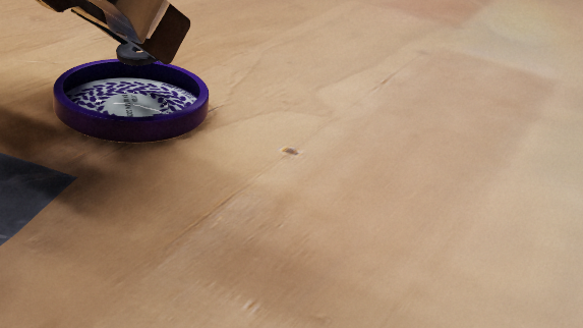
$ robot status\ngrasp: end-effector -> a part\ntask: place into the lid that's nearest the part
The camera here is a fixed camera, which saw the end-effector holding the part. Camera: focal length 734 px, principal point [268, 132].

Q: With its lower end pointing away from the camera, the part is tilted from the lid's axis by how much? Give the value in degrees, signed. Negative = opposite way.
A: 5
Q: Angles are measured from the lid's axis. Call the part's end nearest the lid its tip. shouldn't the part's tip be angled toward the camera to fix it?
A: yes
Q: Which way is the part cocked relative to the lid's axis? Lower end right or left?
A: right
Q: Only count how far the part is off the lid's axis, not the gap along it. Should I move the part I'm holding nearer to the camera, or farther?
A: I should move it nearer.
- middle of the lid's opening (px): [132, 87]
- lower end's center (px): [140, 54]
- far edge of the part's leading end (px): [140, 43]
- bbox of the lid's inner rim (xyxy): [62, 61, 199, 118]
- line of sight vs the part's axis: 63°
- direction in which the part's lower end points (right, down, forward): [0.01, 0.83, 0.55]
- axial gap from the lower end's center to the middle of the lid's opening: 14.0 mm
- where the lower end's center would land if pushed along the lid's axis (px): [139, 84]
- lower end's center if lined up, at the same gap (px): [133, 57]
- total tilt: 9°
